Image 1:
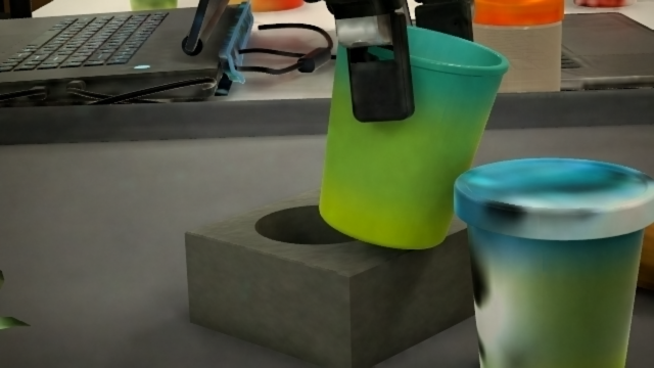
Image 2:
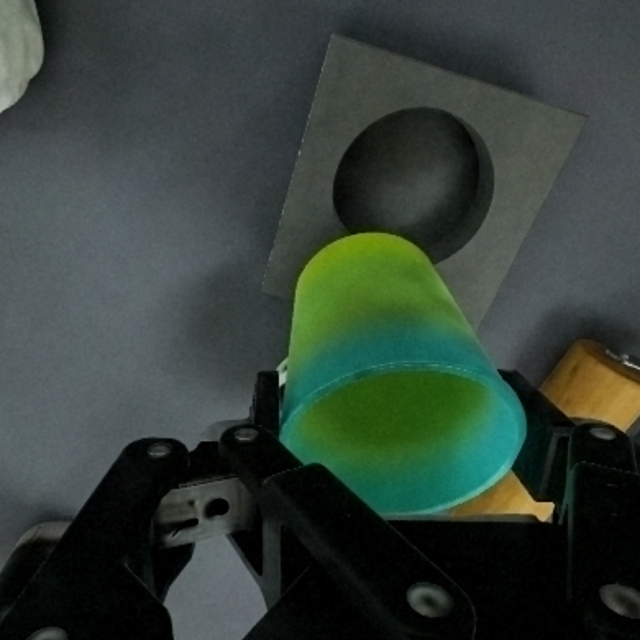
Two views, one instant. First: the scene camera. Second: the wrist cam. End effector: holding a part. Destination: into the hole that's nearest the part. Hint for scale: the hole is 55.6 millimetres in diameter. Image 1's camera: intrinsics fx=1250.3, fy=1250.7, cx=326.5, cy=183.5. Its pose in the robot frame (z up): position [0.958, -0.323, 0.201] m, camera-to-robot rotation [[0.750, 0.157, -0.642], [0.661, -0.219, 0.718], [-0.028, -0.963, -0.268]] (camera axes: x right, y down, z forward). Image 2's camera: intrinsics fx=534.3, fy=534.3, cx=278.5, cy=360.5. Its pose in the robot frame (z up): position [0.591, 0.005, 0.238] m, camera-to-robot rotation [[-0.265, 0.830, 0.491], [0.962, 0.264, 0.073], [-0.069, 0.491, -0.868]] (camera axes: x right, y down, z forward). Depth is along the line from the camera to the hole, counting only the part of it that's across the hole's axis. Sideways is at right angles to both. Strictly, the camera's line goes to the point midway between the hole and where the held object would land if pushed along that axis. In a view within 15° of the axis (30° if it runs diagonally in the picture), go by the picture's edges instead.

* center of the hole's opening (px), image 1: [320, 223]
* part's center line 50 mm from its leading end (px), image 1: [409, 105]
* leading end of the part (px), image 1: [381, 225]
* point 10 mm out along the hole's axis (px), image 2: [416, 201]

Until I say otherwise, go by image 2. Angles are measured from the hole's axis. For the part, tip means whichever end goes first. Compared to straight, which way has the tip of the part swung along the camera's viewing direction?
Toward the camera

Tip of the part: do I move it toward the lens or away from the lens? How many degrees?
Away from the lens, 13°
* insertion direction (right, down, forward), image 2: [0.07, -0.49, 0.87]
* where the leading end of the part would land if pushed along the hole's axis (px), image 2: [363, 284]

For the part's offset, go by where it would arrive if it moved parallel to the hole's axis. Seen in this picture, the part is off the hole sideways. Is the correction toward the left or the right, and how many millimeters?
Toward the right, 27.0 mm

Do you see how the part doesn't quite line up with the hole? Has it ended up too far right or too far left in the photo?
It's ended up too far left.
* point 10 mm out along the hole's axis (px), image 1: [320, 200]
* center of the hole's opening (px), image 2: [411, 194]

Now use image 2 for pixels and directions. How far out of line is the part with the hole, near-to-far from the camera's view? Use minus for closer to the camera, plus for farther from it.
+25.3 mm
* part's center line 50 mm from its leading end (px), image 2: [384, 387]
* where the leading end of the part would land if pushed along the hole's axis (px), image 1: [381, 243]
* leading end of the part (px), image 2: [364, 291]
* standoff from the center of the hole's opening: 7.1 mm
